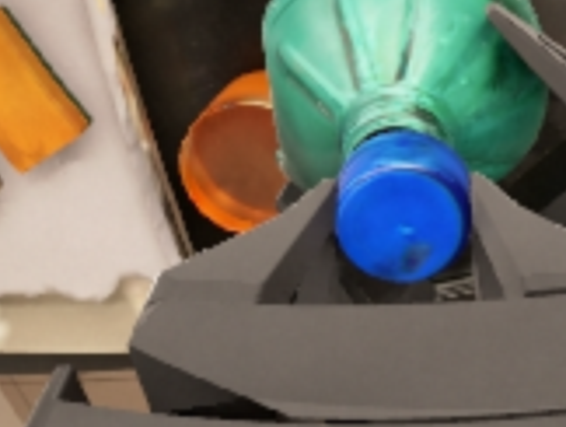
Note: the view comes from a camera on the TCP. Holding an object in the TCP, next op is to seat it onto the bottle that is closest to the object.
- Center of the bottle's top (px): [397, 171]
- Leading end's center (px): [404, 191]
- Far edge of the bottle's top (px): [396, 216]
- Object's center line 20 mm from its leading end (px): [403, 226]
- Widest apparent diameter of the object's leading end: 135 px
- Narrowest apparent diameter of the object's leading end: 121 px
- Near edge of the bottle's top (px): [398, 123]
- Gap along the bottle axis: 3 mm
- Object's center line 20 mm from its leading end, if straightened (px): [404, 232]
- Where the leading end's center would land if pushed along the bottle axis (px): [404, 186]
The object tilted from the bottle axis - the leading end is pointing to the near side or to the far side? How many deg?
Far side, 5°
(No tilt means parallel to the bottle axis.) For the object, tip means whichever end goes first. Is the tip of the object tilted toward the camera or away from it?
away
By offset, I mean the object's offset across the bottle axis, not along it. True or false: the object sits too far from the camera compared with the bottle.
True
